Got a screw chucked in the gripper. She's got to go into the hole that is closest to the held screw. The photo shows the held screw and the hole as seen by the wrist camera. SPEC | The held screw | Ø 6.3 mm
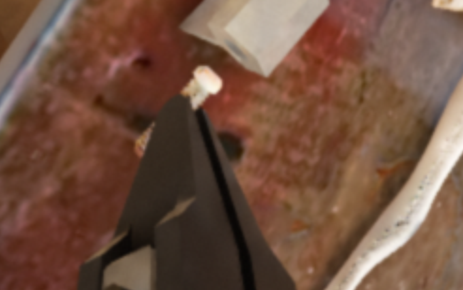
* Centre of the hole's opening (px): [235, 50]
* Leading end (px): [213, 72]
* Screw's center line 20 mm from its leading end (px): [151, 141]
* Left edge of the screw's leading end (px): [202, 62]
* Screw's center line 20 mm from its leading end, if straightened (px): [148, 145]
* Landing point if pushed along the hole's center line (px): [236, 47]
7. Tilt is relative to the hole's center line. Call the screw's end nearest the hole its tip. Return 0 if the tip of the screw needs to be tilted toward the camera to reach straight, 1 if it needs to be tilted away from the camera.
1
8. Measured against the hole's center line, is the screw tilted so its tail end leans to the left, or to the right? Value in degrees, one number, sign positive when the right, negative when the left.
-0.1
